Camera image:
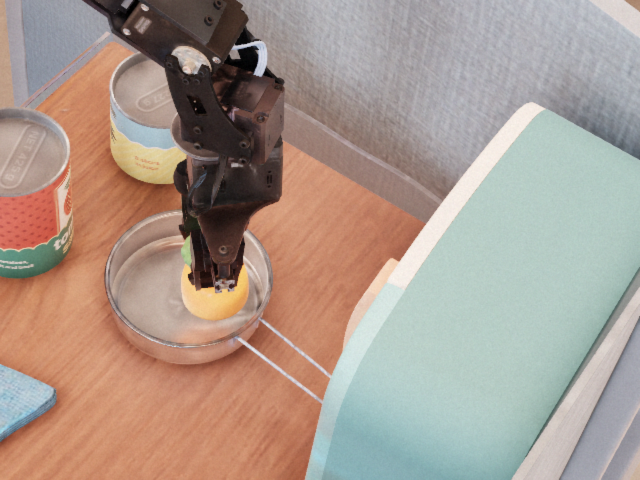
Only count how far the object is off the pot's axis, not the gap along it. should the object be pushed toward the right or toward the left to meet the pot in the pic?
toward the left
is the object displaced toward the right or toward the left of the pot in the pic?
toward the right
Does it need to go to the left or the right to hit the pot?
left
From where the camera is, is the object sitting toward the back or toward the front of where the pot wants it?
front
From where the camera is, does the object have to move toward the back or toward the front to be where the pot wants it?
back
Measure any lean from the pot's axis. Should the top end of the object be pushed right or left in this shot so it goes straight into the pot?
Right.
